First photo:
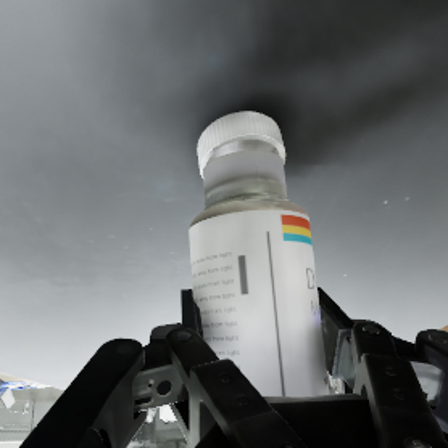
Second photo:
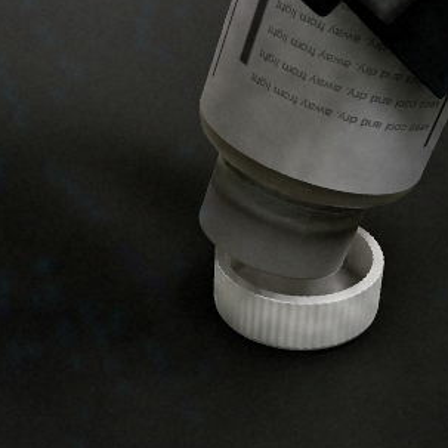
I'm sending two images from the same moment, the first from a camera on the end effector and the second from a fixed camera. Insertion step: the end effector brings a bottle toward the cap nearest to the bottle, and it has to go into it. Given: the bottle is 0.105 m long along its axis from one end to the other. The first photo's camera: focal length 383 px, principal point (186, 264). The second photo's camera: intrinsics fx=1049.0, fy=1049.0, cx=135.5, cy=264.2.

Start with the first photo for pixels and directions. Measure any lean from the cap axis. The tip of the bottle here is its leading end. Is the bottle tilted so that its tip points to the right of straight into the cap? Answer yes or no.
yes
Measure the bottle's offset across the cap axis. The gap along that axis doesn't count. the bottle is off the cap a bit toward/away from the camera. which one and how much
toward, 8.1 mm
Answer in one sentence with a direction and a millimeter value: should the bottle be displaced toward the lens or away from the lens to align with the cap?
It should be displaced 8.1 mm away from the lens.
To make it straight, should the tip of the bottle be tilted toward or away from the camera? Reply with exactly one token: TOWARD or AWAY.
AWAY
